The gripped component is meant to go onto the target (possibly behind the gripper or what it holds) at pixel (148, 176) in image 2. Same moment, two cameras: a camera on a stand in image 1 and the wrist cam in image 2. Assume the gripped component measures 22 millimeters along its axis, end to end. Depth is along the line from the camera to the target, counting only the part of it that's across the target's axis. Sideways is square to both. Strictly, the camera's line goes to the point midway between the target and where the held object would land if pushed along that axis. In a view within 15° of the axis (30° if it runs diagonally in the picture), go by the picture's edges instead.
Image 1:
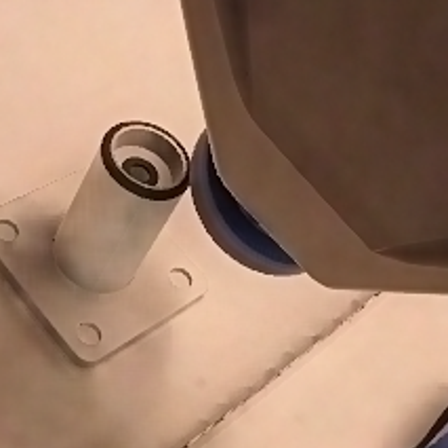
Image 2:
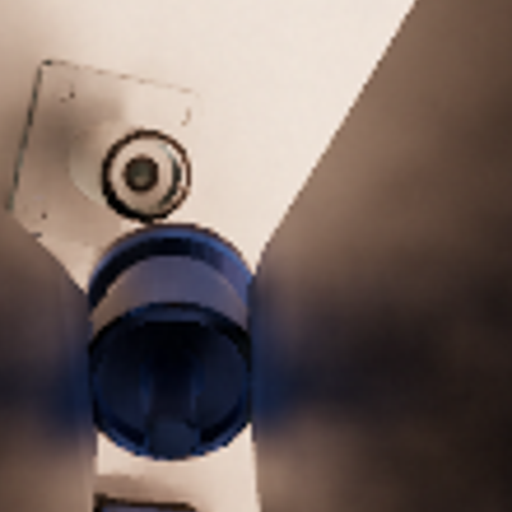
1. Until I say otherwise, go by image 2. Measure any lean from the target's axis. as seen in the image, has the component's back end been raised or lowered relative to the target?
it's been lowered.

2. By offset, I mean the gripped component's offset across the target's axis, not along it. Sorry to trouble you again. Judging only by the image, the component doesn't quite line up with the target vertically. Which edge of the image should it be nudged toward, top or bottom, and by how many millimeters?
Top, 8.3 mm

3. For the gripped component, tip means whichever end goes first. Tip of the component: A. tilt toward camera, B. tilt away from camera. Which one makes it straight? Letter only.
A

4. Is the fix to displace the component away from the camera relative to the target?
No

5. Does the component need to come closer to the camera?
Yes.

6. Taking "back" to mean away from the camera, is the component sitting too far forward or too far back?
too far back
